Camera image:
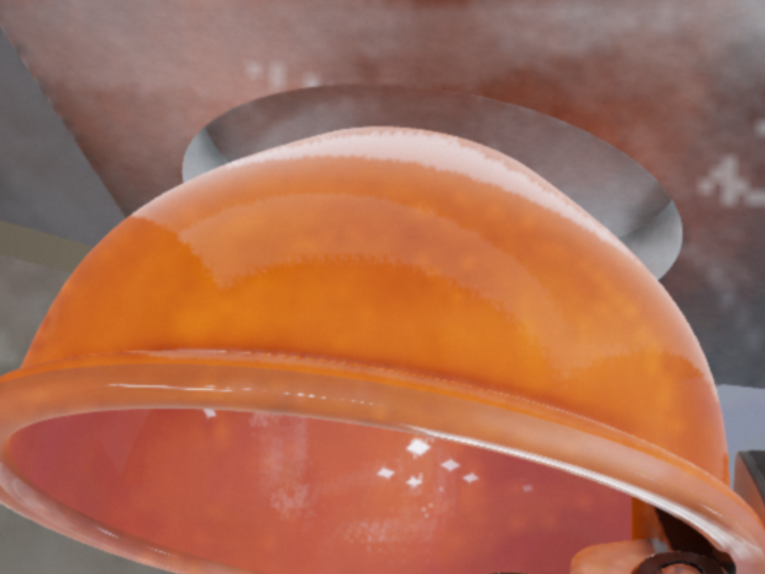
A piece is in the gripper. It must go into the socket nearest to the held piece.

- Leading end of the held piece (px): (420, 216)
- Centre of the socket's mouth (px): (432, 226)
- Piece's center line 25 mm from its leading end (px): (395, 362)
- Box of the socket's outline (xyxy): [182, 83, 682, 321]
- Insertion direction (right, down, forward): [0.12, -0.95, 0.28]
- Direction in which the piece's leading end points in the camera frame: [0.13, -0.93, 0.35]
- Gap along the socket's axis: 1.9 mm
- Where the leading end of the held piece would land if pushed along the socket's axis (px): (422, 205)
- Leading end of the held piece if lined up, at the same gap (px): (430, 237)

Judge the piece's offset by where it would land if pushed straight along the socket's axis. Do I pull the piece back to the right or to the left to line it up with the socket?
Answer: right

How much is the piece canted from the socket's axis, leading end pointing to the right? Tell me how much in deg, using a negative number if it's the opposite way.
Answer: 1

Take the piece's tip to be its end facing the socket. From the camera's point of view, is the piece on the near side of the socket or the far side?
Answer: The near side.

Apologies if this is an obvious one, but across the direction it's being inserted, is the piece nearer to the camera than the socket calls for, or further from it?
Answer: nearer

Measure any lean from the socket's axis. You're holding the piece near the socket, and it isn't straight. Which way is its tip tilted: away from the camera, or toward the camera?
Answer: away

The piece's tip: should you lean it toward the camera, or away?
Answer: toward
